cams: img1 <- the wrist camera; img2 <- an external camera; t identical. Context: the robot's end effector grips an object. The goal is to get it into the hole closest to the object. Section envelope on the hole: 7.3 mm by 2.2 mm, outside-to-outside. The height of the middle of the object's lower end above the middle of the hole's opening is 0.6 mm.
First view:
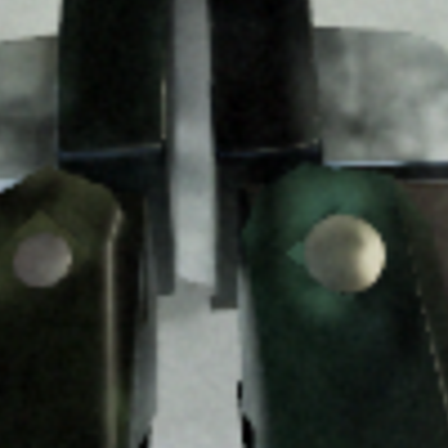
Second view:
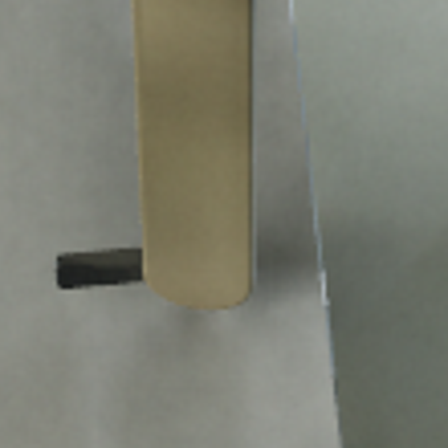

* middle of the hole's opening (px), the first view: (237, 301)
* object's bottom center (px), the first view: (201, 278)
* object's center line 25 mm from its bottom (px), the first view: (198, 211)
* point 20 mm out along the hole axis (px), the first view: (238, 218)
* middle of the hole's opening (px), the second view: (118, 266)
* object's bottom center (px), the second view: (199, 301)
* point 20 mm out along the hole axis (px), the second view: (111, 137)
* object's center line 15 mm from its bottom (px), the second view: (196, 162)
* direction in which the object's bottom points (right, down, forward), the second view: [-0.03, 0.57, 0.82]
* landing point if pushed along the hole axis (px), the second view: (199, 305)
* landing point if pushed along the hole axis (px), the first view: (201, 280)
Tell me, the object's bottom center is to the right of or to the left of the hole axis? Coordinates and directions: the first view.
left
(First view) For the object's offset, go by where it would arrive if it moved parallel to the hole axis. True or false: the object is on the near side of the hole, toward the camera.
False
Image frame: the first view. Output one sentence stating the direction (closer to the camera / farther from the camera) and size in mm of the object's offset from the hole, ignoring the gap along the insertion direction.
The object is 2.7 mm farther from the camera.
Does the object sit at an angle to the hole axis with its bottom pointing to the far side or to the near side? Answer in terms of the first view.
far side
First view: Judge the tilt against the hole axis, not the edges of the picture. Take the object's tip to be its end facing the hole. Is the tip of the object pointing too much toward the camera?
No
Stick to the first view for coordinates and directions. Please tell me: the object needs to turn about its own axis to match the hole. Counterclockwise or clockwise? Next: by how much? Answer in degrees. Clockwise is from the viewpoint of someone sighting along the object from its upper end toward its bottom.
15 degrees counterclockwise
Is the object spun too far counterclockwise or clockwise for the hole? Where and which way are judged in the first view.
Clockwise
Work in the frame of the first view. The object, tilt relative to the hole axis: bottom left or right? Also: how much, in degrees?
0 degrees
